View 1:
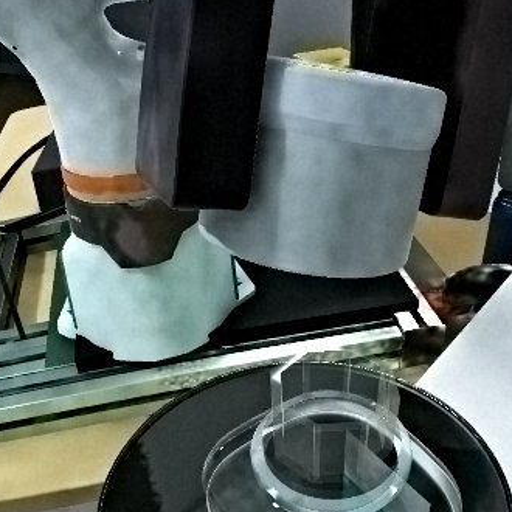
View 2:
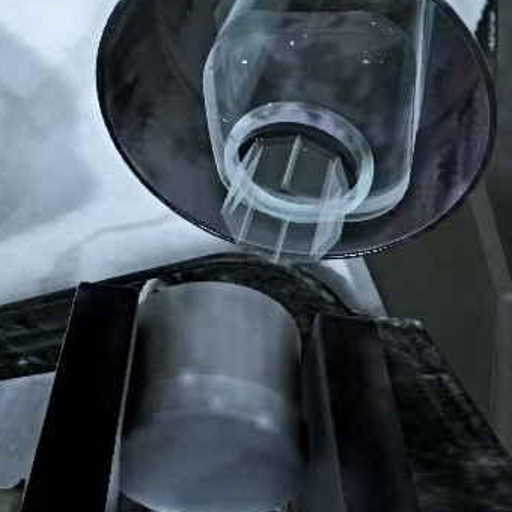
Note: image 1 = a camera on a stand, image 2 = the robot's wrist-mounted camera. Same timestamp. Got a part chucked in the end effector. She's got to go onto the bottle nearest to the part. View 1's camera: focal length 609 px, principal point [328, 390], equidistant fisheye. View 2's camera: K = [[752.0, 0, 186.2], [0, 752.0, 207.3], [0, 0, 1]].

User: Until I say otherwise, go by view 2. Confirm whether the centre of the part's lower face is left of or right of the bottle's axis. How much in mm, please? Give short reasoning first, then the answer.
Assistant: Leading end at [211, 341], bottle at [279, 225]
Gap along the axis ≈ 23.1 mm
Pushed straight on, it lands at [252, 217]
Its miss has a component of 28.4 px left
Scale that way ≈ 6.66 px/mm
Offset = 28.4 / 6.66 = 4.3 mm
Final answer: Left, 4.3 mm
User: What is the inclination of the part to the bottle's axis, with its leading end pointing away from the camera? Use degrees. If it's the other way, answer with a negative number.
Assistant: 8
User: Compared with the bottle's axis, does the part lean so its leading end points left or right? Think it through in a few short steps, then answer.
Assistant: Leading end at [211, 341]
10 mm back along its center line: [209, 405]
If it were straight, that would be at [189, 407]
The difference has a component of 18.5 px right
At about 8.26 px/mm, that's 18.5 / 8.26 = 2.2 mm
Its tail end leans asin(2.2 / 10) = 13° that way, so its leading end points left
Final answer: Left
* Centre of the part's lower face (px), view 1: [303, 237]
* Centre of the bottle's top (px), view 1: [333, 384]
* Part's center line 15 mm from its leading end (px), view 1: [328, 103]
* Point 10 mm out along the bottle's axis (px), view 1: [336, 325]
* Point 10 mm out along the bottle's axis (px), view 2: [264, 275]
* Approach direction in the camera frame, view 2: [0.29, -0.69, 0.66]
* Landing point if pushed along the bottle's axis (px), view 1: [304, 391]
